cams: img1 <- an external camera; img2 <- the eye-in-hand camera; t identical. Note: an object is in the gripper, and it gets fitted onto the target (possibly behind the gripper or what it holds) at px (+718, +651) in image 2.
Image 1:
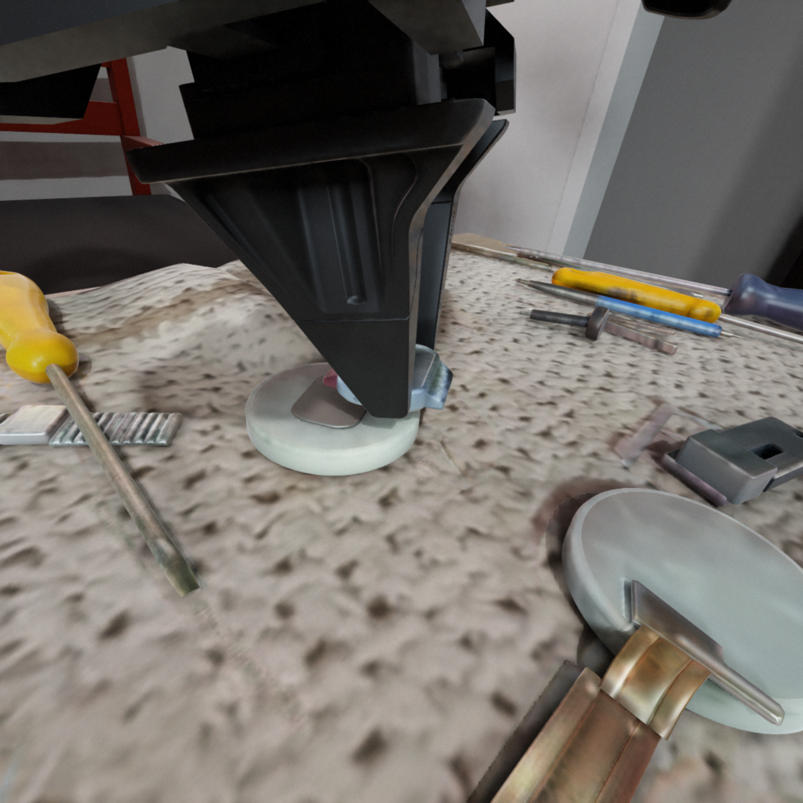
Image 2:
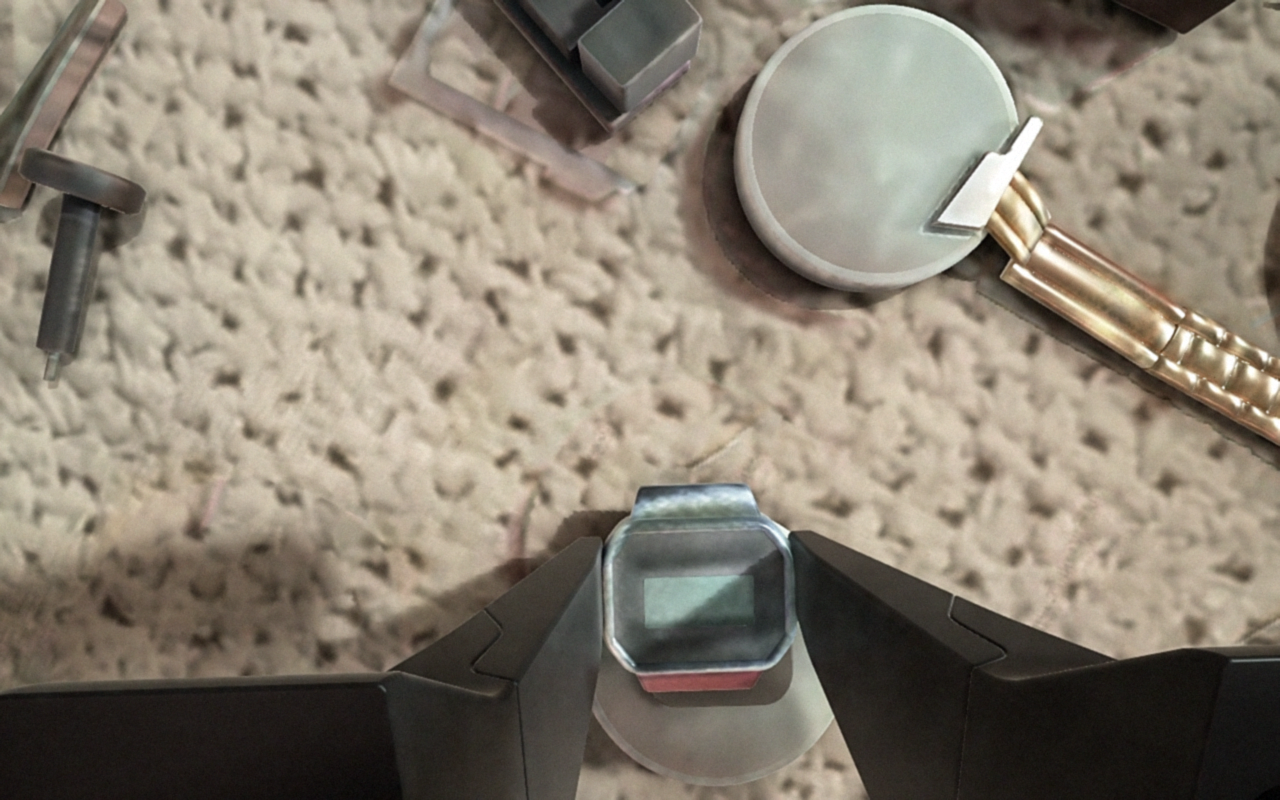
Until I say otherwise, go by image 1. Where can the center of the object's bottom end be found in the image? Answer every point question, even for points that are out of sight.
(390, 382)

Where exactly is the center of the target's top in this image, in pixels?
(336, 397)

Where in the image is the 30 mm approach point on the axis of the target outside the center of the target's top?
(339, 310)

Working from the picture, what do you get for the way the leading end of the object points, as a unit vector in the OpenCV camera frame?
[-0.09, 0.84, 0.53]

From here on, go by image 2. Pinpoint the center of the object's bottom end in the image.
(695, 583)

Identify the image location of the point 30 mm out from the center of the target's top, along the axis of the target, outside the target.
(745, 742)

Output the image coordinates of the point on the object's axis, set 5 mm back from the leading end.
(697, 593)

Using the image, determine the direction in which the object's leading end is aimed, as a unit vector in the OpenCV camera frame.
[0.00, -0.02, 1.00]

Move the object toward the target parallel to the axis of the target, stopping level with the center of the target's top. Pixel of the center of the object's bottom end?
(692, 572)

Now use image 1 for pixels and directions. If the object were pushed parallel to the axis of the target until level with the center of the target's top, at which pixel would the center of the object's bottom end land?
(388, 400)

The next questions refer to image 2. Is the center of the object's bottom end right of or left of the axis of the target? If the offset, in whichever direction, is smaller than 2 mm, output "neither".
neither

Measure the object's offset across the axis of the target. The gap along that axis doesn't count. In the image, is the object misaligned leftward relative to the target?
Yes

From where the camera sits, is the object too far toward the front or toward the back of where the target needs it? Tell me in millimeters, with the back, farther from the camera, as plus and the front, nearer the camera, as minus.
-16.9 mm

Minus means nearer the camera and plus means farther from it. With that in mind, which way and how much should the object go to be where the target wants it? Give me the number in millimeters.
+16.9 mm

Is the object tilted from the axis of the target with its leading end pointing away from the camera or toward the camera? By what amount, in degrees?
0 degrees
